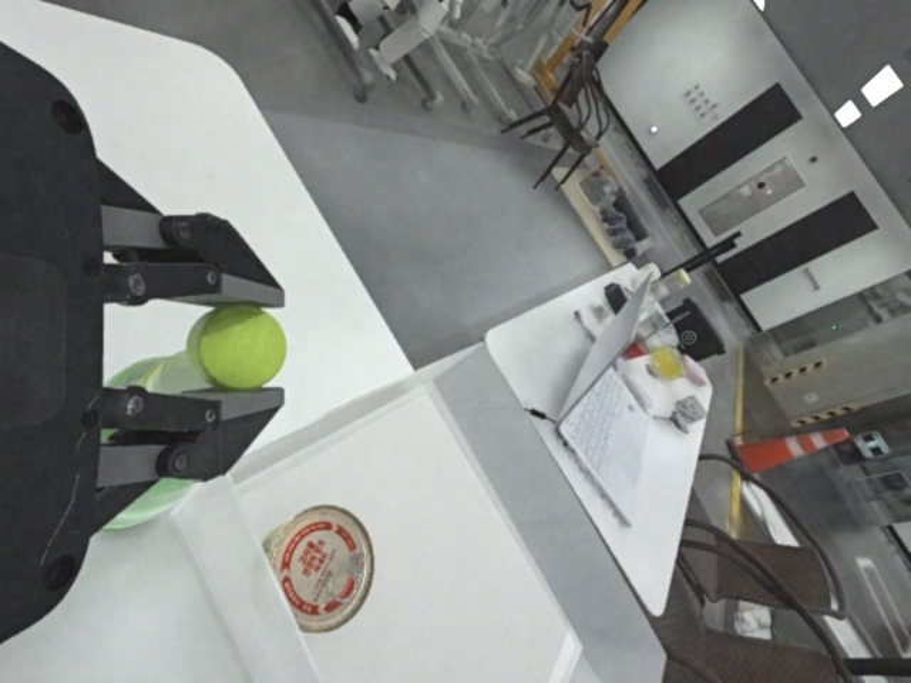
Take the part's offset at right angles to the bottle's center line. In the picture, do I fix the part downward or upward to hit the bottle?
Fix it downward in the picture.
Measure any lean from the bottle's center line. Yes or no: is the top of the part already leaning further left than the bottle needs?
no
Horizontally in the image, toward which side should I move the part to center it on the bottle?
The left.
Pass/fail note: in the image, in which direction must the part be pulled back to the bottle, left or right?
Left
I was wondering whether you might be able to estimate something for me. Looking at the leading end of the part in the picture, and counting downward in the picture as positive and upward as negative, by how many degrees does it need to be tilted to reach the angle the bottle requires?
+23°
